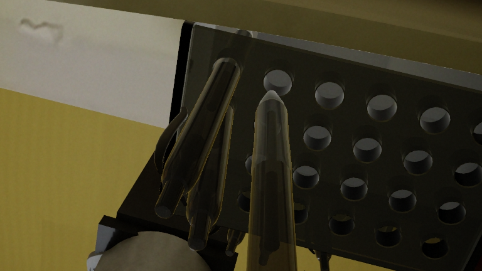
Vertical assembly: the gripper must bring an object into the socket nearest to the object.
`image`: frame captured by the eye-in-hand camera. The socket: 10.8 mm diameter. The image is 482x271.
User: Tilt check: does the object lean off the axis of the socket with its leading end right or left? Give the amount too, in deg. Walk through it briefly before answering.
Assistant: Leading end at (271, 94)
50 mm back along its center line: (271, 166)
If it were straight, that would be at (251, 164)
The difference has a component of 19.7 px right
At about 3.67 px/mm, that's 19.7 / 3.67 = 5.4 mm
Its rear end leans asin(5.4 / 50) = 6° that way, so its leading end points left
=> left, 6°
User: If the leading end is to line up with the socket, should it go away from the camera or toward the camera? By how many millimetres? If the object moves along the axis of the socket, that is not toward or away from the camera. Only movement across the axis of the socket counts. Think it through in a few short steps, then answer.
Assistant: Leading end at (271, 94), socket at (277, 83)
Gap along the axis ≈ 19.5 mm
Pushed straight in, it lands at (277, 74)
Its miss has a component of 8.7 px toward the camera
Scale that way ≈ 2.43 px/mm
Offset = 8.7 / 2.43 = 3.6 mm
=> away, 3.6 mm
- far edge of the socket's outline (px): (274, 96)
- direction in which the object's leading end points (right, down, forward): [0.05, -0.46, 0.89]
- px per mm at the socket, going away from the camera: 2.4
